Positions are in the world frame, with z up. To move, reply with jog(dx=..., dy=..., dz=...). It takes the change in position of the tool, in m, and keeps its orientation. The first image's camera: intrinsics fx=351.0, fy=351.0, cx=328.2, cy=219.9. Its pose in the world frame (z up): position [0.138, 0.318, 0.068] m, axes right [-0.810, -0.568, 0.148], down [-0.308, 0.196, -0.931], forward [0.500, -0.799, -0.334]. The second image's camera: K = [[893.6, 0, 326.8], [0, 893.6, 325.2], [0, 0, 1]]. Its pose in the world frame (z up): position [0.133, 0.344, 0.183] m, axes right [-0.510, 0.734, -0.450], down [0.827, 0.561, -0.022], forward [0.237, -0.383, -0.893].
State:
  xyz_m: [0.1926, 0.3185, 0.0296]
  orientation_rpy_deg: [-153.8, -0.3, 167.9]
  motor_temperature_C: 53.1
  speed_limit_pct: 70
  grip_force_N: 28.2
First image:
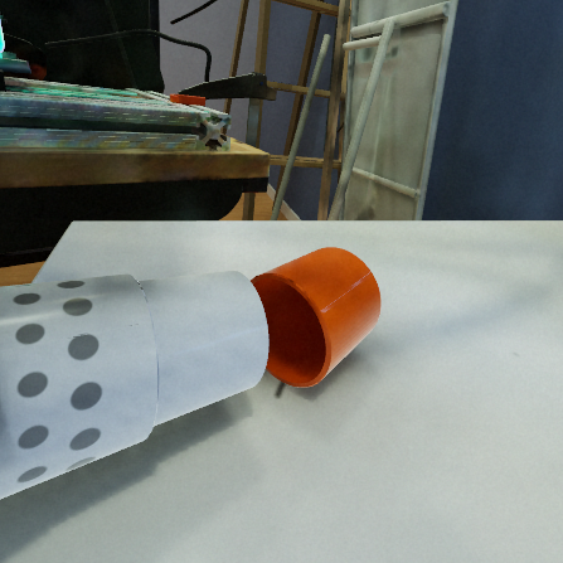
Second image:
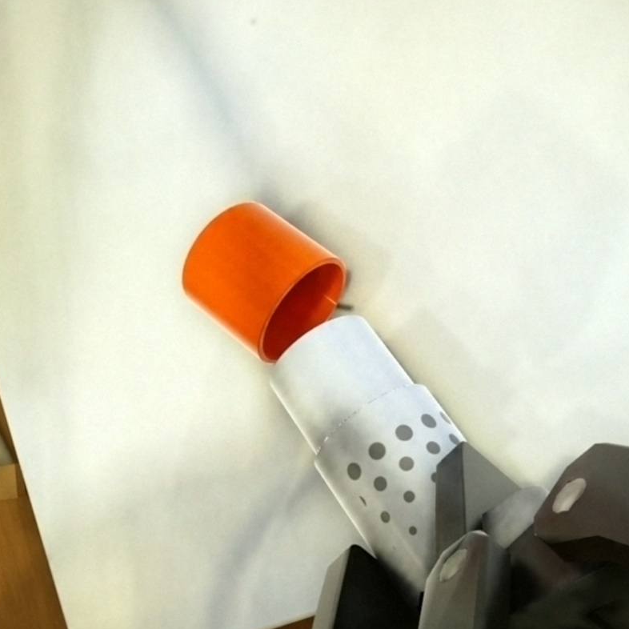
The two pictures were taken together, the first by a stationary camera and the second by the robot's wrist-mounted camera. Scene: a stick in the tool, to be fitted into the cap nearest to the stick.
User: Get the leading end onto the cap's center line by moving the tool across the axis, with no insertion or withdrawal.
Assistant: jog(dx=-0.0041, dy=0.0000, dz=-0.0037)
